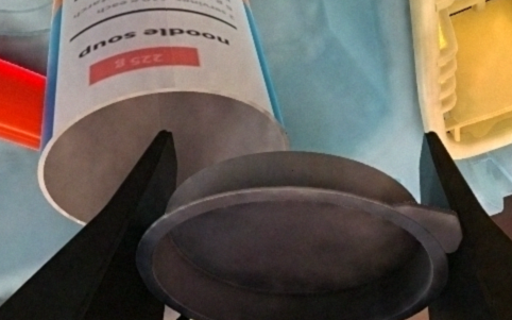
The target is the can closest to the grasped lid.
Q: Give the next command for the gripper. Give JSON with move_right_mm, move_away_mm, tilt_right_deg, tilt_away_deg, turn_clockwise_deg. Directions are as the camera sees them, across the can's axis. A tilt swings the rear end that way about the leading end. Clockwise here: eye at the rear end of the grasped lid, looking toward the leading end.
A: {"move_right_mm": -26.2, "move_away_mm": 2.8, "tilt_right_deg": 15, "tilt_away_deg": 4, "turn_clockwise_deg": 0}
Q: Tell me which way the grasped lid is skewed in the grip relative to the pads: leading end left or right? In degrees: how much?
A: 0°
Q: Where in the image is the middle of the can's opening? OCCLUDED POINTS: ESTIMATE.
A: (172, 172)
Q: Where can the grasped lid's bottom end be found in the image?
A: (294, 232)
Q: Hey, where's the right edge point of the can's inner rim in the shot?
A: (286, 150)
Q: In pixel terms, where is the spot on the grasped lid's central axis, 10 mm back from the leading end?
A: (292, 272)
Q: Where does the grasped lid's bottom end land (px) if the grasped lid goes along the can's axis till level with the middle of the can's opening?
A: (271, 146)
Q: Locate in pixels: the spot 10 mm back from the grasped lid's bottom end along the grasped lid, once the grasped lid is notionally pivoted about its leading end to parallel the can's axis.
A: (305, 272)
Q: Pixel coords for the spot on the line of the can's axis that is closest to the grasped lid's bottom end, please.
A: (181, 263)
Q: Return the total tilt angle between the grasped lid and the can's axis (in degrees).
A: 16°
